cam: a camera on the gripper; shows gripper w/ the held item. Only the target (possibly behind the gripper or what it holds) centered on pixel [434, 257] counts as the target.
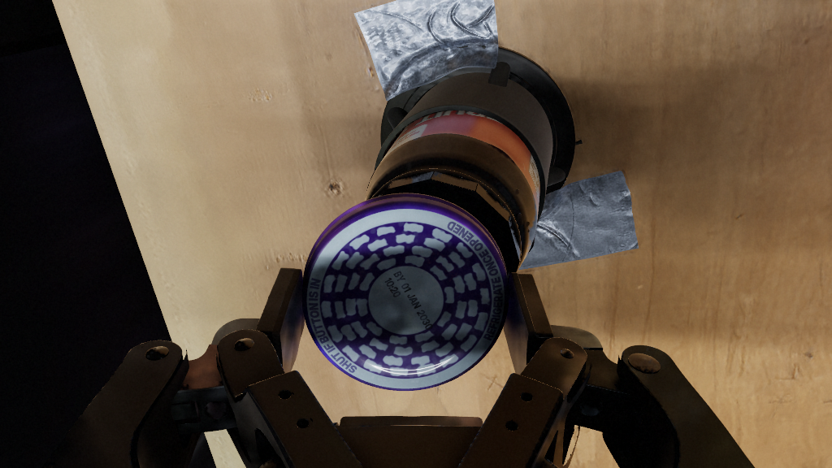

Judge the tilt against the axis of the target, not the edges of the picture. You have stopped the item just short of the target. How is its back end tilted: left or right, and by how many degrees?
Right, 10°
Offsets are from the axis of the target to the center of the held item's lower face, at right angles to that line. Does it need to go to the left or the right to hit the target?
right
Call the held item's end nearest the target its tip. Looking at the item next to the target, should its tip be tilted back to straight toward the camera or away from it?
Its tip should be tilted back toward the camera.
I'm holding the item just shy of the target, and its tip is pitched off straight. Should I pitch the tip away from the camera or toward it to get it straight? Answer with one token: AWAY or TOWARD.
TOWARD
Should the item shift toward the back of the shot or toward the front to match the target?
Toward the front
